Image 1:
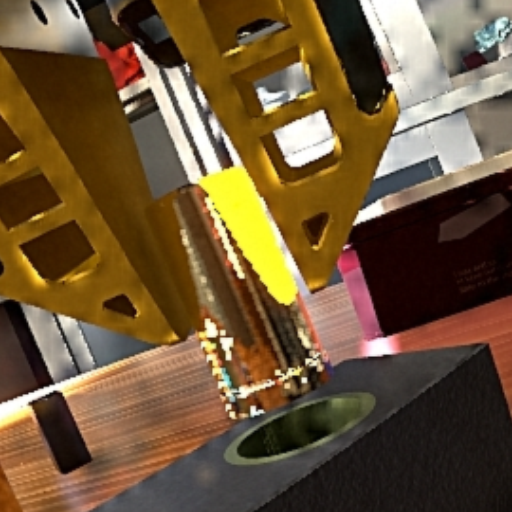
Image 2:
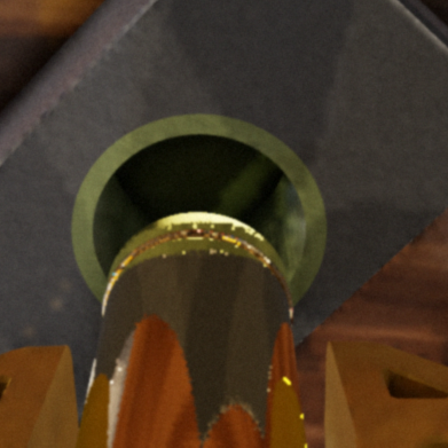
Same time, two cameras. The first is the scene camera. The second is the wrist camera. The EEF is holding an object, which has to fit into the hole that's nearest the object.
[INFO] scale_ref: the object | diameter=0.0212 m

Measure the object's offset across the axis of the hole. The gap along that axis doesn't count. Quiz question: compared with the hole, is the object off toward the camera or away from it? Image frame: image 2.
Away from it
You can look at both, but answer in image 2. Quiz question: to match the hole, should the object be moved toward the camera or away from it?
Toward it
